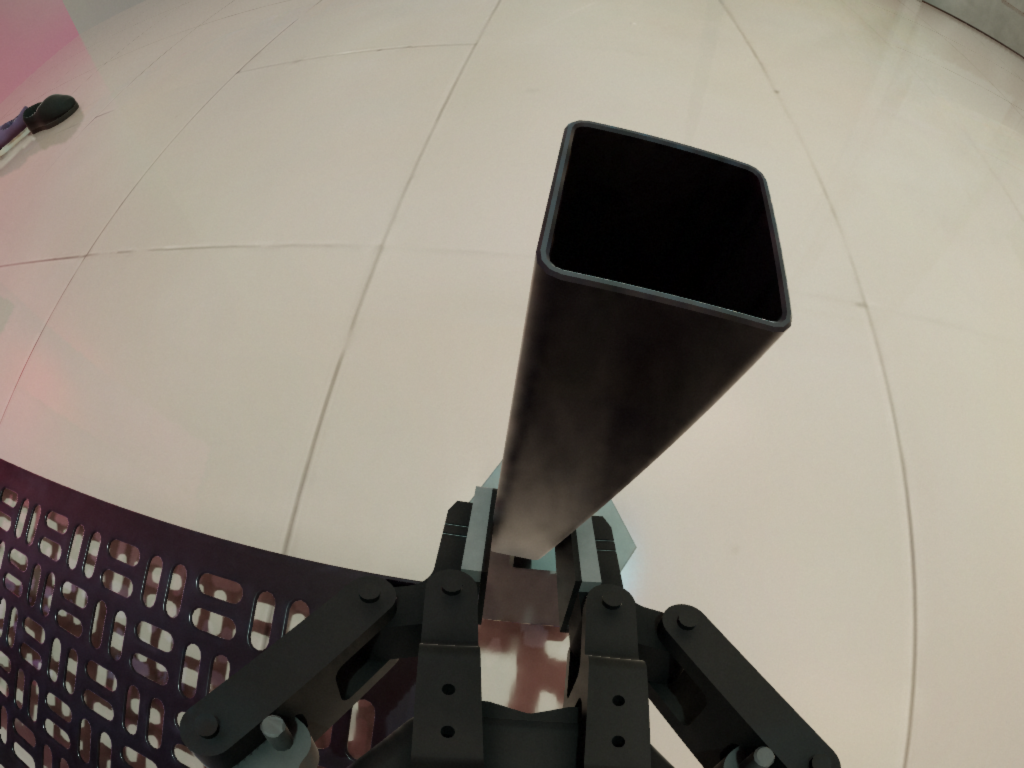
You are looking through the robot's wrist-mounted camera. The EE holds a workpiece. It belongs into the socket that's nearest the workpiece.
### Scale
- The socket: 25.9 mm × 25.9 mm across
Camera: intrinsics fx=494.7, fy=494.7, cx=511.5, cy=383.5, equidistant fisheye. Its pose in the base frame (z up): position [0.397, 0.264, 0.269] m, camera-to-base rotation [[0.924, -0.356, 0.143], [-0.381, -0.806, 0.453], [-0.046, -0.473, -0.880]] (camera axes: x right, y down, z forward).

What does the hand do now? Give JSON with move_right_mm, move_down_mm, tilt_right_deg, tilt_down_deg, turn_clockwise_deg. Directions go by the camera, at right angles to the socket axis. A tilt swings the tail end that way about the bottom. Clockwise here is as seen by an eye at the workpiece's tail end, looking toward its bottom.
{"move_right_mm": 8.9, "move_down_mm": 0.5, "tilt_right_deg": -6, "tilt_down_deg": -2, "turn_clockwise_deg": -5}
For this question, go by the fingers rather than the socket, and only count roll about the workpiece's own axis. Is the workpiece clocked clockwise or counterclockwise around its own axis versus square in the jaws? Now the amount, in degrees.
clockwise, 5.5°
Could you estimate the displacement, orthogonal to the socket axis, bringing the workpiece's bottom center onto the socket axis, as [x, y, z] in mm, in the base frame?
[8.0, -3.8, 0.0]
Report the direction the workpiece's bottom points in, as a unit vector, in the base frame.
[-0.09, 0.08, -0.99]
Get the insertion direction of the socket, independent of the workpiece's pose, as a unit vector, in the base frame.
[0.00, 0.00, -1.00]
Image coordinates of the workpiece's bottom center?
(519, 530)
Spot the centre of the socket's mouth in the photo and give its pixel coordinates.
(541, 540)
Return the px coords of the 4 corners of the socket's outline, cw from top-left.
(515, 510), (572, 515), (568, 572), (508, 566)
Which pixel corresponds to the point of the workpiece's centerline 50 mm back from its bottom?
(532, 504)
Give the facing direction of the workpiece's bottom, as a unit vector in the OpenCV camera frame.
[-0.07, 0.43, 0.90]
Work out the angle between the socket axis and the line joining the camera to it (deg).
10.1°
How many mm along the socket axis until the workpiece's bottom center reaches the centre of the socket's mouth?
Can't tell exactly from nearly end-on: probably 10 to 33 mm. A side view would settle it.
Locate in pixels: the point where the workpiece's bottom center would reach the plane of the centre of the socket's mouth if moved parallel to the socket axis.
(520, 540)
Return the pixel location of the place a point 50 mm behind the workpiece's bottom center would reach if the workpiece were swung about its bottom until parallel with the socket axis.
(513, 498)
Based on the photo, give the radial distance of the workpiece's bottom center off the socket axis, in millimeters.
8.9 mm
